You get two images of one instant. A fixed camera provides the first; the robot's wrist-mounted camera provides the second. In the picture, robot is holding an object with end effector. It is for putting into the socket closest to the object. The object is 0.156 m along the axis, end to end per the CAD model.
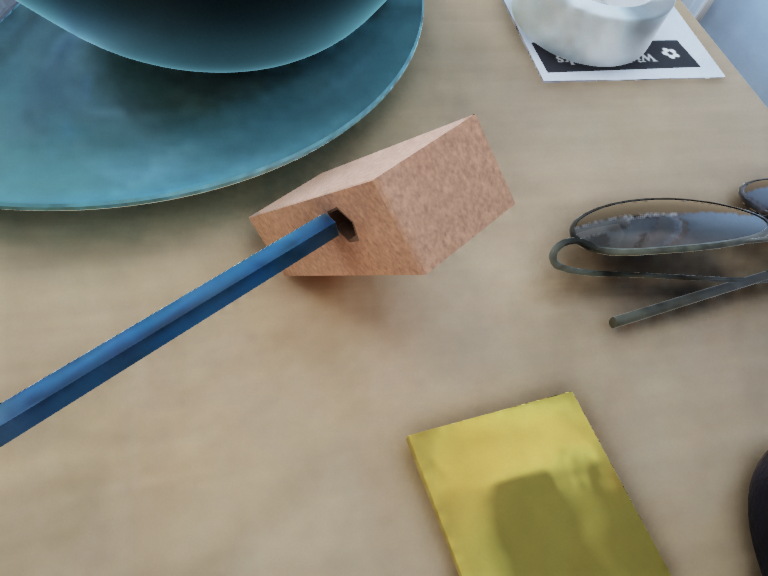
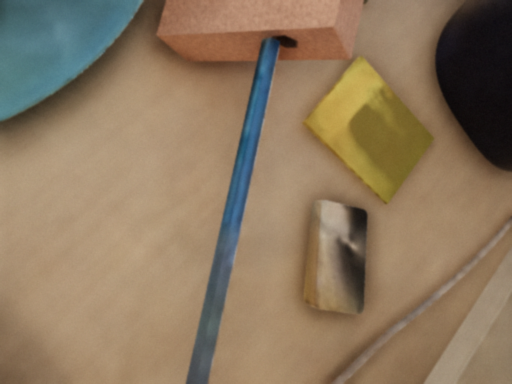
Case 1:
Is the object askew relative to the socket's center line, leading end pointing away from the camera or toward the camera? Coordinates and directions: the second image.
away
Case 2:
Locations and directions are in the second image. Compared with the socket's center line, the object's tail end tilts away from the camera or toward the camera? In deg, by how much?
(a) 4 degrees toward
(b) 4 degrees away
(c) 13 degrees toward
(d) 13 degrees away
a
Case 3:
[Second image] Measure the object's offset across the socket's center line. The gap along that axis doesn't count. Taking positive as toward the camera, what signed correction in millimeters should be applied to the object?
+1.9 mm
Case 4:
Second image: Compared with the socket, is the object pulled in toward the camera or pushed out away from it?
Pushed out
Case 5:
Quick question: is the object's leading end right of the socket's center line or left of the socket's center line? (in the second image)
left
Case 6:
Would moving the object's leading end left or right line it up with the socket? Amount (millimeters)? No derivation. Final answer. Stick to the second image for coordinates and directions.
right, 5.2 mm
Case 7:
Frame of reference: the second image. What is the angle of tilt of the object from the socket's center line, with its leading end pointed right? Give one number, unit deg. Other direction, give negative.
-1
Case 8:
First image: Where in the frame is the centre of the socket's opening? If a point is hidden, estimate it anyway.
[343, 225]
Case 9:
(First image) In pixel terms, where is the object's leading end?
[329, 224]
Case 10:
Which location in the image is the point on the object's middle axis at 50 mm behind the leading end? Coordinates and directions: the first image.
[140, 339]
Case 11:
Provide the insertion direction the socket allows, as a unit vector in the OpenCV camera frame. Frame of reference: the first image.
[0.72, -0.55, 0.43]
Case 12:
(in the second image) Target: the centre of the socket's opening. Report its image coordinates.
[285, 41]
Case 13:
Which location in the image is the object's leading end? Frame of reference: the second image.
[271, 41]
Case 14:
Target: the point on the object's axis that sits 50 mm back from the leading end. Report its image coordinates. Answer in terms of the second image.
[245, 164]
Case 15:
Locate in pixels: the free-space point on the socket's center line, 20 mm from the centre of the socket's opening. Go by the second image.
[274, 90]
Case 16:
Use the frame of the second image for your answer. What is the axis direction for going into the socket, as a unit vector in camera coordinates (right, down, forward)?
[0.23, -0.96, 0.14]
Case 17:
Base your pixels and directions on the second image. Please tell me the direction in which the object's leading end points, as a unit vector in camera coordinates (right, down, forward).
[0.20, -0.96, 0.20]
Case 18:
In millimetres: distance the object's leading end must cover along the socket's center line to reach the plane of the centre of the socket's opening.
0.4 mm
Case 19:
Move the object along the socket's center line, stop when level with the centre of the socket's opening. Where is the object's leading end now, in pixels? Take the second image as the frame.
[272, 40]
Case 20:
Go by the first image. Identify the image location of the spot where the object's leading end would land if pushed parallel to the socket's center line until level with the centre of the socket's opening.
[331, 223]
